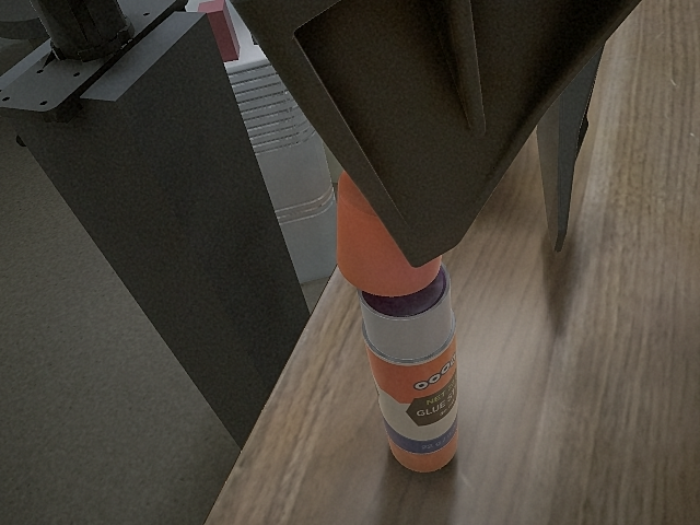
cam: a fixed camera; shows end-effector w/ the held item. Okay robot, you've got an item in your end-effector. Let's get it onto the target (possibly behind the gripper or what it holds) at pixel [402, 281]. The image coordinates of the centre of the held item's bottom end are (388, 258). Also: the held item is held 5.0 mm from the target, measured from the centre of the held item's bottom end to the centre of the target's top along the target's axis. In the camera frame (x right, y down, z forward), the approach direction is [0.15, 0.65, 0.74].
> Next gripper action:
Tilt the item's rear end 9° left and 3° toward the camera, pivoting on its lower end. Shift the item 2.9 mm right and 4.4 mm toward the camera. Then slide it straight on.
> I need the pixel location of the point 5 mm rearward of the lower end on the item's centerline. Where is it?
(389, 244)
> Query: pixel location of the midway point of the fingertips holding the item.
(412, 211)
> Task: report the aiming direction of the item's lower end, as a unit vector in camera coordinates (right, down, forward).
[-0.01, 0.71, 0.71]
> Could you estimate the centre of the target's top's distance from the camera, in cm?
15.1 cm
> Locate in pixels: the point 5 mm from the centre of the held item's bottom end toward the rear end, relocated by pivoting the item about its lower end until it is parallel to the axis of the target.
(386, 245)
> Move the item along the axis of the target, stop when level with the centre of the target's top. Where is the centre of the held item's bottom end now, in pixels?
(390, 270)
